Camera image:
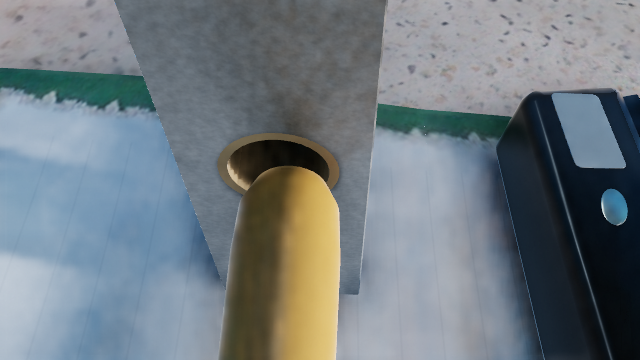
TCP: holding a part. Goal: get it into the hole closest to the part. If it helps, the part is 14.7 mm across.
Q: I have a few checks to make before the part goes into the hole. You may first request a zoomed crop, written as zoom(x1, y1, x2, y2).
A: zoom(90, 0, 450, 360)
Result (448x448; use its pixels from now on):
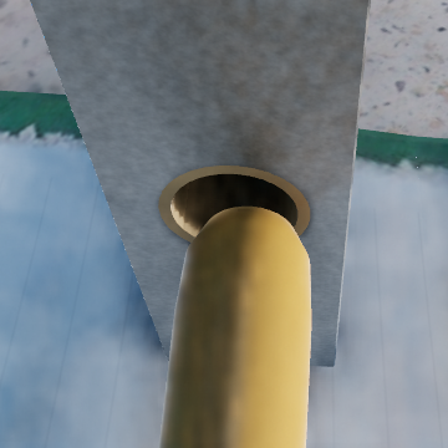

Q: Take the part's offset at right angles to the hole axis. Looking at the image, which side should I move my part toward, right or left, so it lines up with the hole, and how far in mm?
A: Left, 2.1 mm

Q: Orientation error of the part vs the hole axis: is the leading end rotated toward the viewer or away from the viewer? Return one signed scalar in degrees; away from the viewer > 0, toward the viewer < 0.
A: 8.2

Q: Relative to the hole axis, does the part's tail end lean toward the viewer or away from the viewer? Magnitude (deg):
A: toward, 8.2°

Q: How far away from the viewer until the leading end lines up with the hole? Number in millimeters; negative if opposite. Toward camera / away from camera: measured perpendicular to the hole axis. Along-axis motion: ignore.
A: 0.7

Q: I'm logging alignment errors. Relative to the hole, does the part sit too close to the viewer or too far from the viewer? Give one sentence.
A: It sits too close to the viewer.
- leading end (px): (250, 232)
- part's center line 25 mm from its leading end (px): (234, 426)
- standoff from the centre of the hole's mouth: 3.1 mm
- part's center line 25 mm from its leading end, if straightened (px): (234, 441)
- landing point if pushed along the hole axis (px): (251, 211)
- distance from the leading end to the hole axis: 2.2 mm
